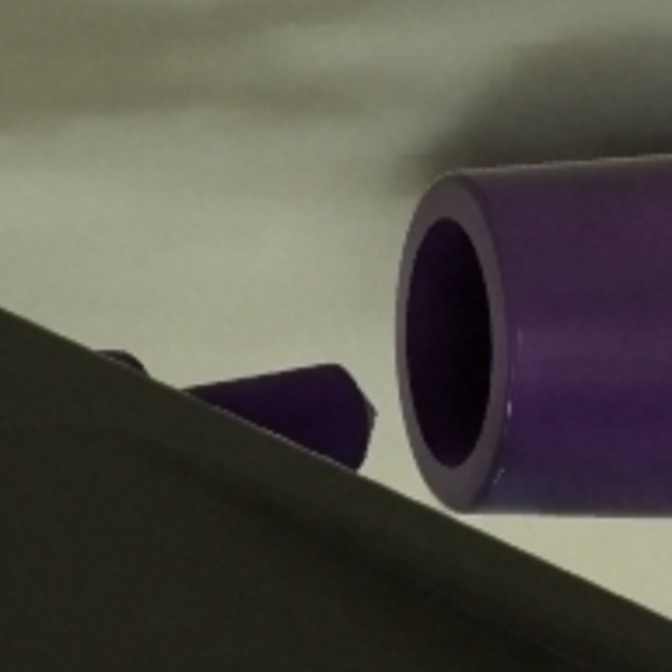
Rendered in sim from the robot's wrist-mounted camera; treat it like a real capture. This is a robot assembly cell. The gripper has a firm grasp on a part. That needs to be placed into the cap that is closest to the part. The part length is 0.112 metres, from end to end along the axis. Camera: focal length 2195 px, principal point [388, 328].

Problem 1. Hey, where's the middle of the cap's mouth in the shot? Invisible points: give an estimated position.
[446, 343]
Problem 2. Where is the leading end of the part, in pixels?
[377, 412]
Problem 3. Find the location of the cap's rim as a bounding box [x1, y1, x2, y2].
[405, 217, 492, 467]
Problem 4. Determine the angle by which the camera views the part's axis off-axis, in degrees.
59°
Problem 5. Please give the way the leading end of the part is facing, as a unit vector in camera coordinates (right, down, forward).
[0.84, -0.14, 0.52]
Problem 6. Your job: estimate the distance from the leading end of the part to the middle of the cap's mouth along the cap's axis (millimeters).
3 mm
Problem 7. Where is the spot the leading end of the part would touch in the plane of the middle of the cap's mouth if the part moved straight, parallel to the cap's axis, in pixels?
[450, 409]
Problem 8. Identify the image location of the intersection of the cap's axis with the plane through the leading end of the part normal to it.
[374, 344]
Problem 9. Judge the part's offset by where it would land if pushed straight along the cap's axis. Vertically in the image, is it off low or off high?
Low
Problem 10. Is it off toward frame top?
No
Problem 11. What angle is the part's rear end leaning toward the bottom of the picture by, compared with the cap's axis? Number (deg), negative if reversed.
7
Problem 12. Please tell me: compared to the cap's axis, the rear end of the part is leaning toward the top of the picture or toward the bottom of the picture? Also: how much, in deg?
Down, 7°
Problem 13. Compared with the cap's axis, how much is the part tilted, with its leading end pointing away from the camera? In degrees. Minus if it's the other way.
13
